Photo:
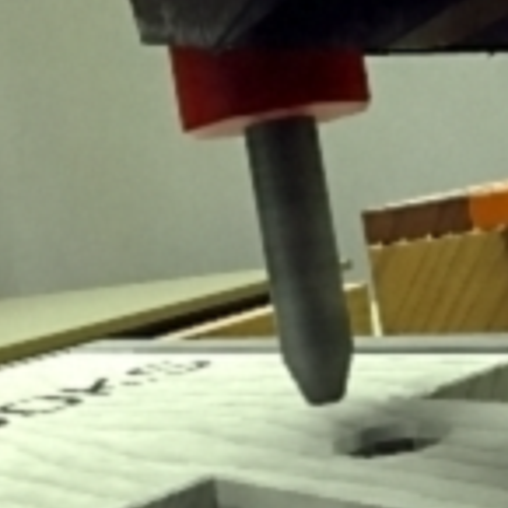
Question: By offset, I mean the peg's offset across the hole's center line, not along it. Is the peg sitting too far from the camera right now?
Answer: Yes
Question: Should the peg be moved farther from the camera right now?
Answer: No
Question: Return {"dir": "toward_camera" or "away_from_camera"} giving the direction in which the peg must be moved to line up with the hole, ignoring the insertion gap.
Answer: {"dir": "toward_camera"}
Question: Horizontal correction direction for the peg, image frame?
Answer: right
